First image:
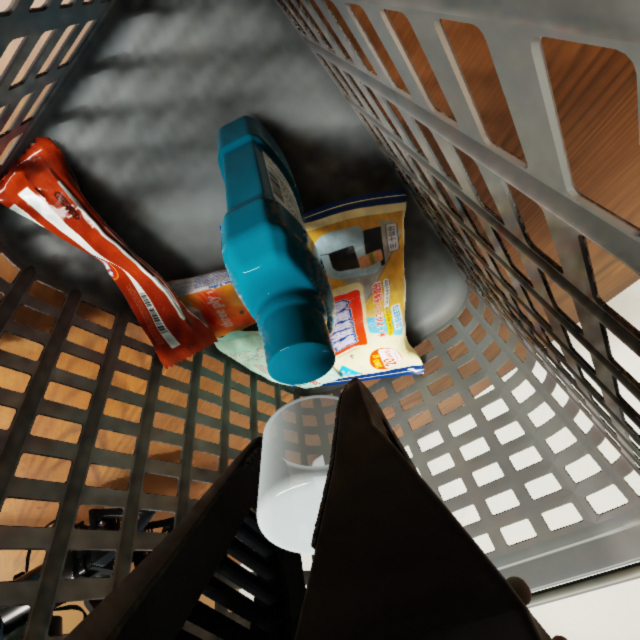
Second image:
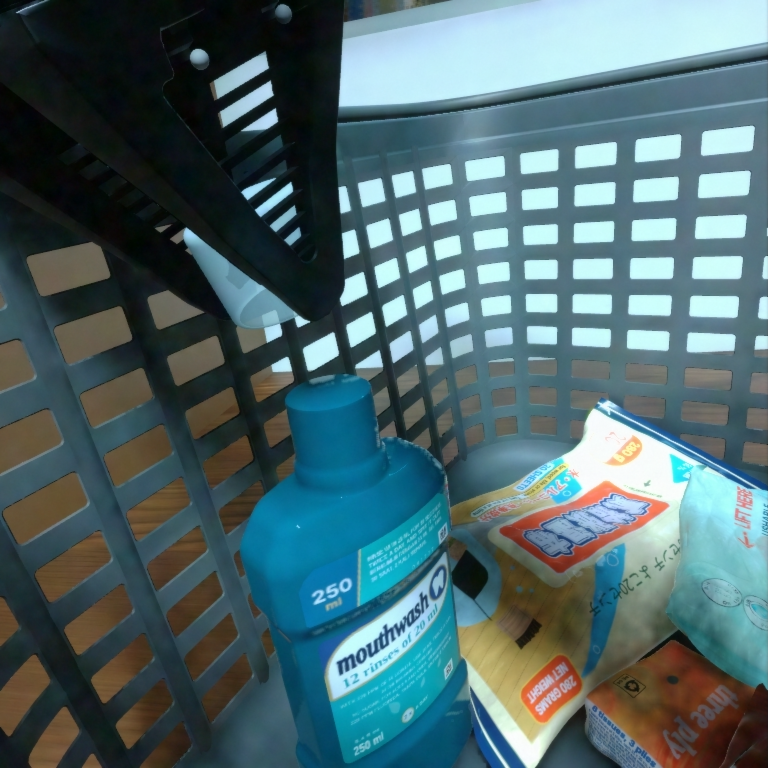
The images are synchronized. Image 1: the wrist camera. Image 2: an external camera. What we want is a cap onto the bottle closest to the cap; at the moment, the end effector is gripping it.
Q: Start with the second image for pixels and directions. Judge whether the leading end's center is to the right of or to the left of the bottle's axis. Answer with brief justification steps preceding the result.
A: Leading end at [288, 295], bottle at [327, 389]
Gap along the axis ≈ 29.7 mm
Pushed straight on, it lands at [308, 394]
Its miss has a component of 19.6 px to the left
Scale that way ≈ 3.42 px/mm
Offset = 19.6 / 3.42 = 5.7 mm
Answer: Left

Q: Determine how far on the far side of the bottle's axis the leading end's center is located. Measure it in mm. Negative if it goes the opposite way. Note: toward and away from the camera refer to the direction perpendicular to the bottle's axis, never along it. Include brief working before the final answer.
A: The second image: leading end at [288, 295], bottle at [327, 389]
The first image: leading end at [317, 434], bottle at [302, 366]
Let g be the gap along the axis, d the offset away from the second image's camera, and s the offset to the right in the second image
s ≈ -5.7 mm
In the second image it looks 27.1 mm out along the axis: 0.93 g + 0.37 d + 0.01 s = 27.1
In the first image it looks 0.2 mm across the axis (right is positive): 0.97 d - 0.24 s = 0.2
Solving: g = 29.7 mm, d = -1.2 mm
Answer: -1.2

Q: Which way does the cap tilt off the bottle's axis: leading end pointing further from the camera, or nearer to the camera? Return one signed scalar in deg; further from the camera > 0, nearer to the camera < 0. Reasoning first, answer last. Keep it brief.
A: Leading end at [288, 295]
10 mm back along its center line: [272, 263]
If it were straight, that would be at [281, 258]
The difference has a component of 0.9 px nearer to the camera
At about 0.59 px/mm, that's 0.9 / 0.59 = 1.5 mm
Its rear end leans asin(1.5 / 10) = 9° that way, so its leading end points further from the camera
Answer: 9
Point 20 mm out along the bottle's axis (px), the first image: [312, 415]
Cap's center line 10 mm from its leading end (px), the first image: [320, 462]
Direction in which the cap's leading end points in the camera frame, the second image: [0.36, 0.77, 0.53]
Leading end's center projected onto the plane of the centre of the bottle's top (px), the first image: [301, 357]
